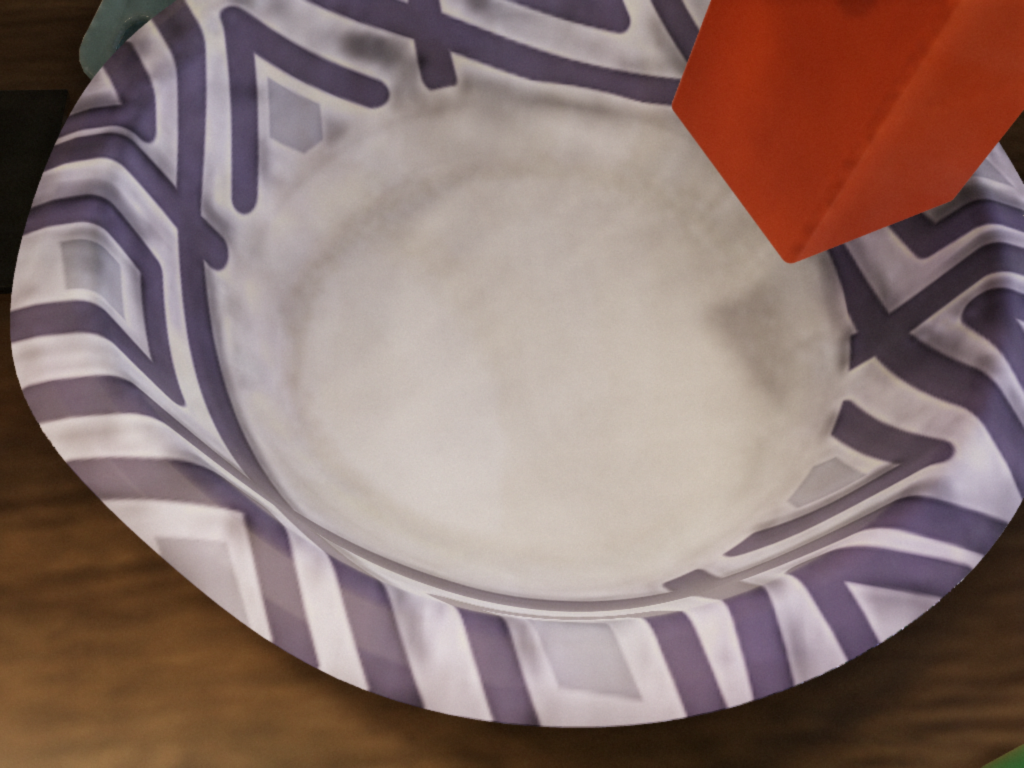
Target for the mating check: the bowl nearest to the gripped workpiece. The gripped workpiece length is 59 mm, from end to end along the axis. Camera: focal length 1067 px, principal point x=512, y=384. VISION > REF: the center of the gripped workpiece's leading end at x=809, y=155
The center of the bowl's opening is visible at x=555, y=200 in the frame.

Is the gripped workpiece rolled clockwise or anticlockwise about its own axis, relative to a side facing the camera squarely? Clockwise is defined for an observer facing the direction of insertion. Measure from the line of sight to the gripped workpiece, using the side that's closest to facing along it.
clockwise
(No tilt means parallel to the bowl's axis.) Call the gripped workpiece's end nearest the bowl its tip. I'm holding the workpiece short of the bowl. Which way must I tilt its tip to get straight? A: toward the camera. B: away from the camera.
A
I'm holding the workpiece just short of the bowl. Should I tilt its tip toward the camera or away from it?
Toward the camera.
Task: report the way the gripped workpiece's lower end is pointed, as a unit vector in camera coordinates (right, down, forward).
[-0.14, 0.48, 0.87]
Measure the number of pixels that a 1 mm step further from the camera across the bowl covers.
5.1
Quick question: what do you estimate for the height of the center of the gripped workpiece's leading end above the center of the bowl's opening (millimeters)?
12.8 mm
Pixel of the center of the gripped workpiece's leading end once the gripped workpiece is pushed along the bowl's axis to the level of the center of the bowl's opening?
x=784, y=217
